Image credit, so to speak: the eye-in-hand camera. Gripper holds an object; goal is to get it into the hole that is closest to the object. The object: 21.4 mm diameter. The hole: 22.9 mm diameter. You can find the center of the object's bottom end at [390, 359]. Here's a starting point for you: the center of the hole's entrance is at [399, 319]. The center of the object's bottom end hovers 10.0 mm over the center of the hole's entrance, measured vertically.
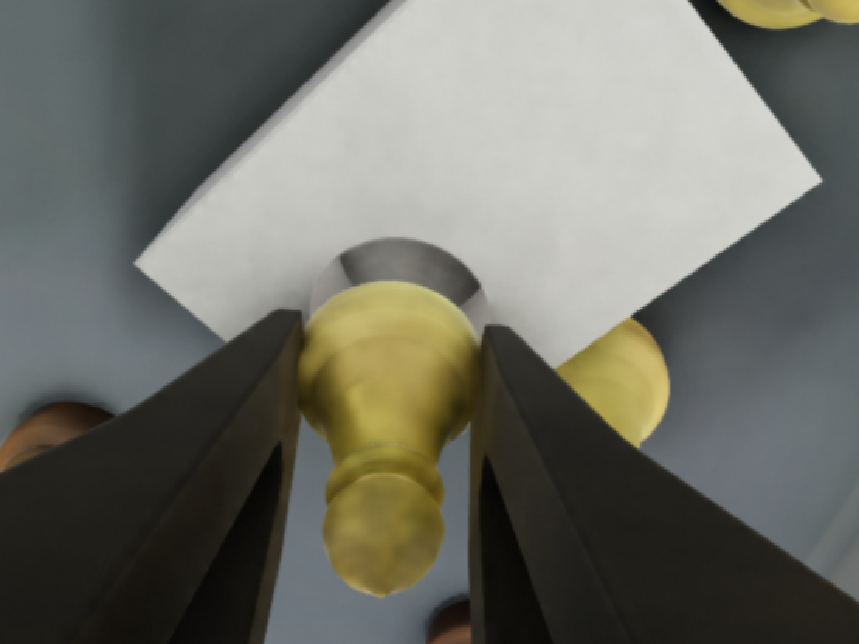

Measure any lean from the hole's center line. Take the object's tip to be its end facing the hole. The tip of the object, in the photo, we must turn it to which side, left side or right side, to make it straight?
right

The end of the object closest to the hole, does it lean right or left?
It leans left.

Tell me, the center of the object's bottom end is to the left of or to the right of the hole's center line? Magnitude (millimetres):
left, 0.1 mm

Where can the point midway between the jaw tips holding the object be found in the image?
[391, 362]

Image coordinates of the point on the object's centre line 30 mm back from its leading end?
[382, 552]

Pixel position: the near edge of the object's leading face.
[407, 279]

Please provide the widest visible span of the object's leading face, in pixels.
185 px

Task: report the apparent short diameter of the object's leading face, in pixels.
154 px

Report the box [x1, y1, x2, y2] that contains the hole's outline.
[309, 237, 490, 394]

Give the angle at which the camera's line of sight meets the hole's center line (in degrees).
31 deg

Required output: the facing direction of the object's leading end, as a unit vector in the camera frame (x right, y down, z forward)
[-0.06, -0.49, 0.87]

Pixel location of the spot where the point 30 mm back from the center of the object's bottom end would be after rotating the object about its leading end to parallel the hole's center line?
[348, 550]

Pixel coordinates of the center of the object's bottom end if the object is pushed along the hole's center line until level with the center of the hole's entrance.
[399, 316]
